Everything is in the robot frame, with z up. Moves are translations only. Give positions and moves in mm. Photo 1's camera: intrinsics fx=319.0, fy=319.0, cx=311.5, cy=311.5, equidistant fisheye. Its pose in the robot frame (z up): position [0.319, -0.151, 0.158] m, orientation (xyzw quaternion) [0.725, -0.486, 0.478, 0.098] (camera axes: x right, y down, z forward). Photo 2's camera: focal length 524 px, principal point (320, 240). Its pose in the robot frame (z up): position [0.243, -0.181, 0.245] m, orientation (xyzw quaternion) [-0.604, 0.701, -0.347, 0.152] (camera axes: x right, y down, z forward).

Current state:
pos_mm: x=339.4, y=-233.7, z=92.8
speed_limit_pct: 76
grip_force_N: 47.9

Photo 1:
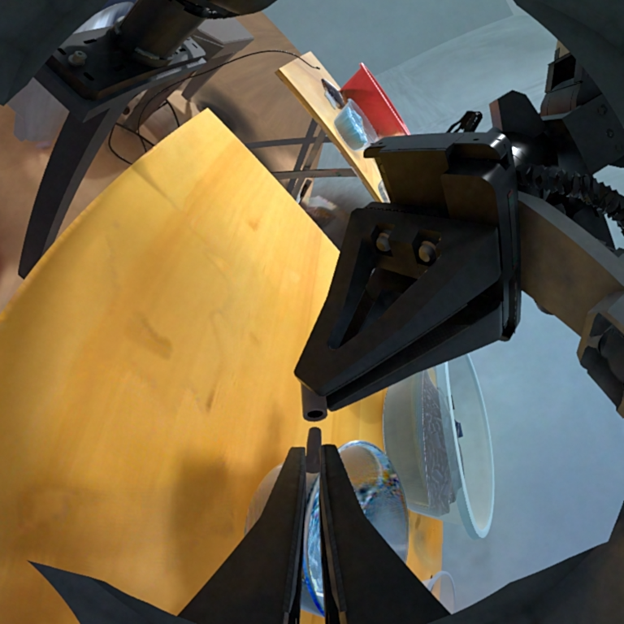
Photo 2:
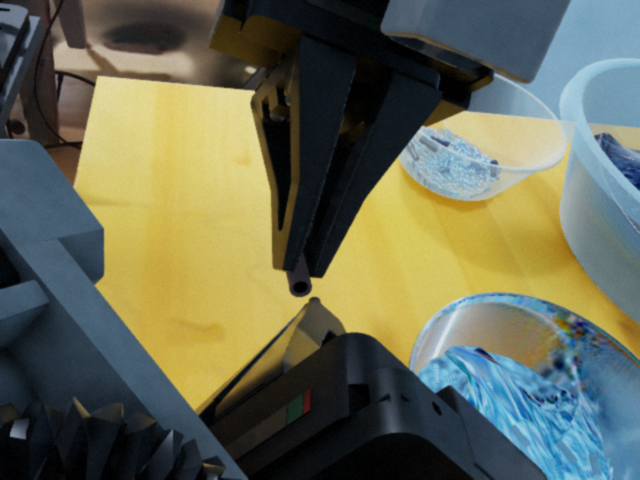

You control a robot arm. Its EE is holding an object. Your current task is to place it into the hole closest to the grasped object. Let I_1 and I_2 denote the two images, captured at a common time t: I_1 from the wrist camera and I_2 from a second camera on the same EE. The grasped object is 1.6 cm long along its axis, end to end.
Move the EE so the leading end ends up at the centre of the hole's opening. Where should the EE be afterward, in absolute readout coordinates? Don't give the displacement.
x=343.1, y=-228.4, z=96.7
